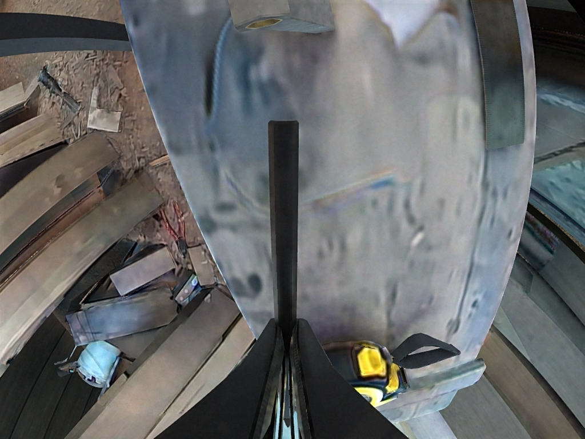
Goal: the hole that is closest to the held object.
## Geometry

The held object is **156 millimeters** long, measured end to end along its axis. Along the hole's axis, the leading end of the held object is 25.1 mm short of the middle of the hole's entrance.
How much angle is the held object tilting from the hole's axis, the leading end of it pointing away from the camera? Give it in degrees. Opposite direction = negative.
5
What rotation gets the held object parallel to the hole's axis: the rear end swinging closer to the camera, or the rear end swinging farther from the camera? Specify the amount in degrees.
farther, 5°
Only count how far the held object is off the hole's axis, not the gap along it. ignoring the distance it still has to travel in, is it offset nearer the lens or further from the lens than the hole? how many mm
nearer the lens, 5.0 mm
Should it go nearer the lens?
No
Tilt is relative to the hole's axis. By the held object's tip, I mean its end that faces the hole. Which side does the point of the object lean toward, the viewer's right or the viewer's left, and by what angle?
The viewer's right, 11°
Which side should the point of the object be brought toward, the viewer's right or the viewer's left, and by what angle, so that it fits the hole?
The viewer's left, 11°
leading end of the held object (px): (283, 120)
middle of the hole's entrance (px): (263, 23)
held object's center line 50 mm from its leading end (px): (285, 290)
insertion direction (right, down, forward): [-0.19, -0.85, -0.49]
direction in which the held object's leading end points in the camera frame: [0.00, -0.91, -0.41]
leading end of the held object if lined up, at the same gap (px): (283, 117)
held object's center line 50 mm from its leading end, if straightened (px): (315, 277)
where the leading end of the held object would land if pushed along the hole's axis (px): (261, 19)
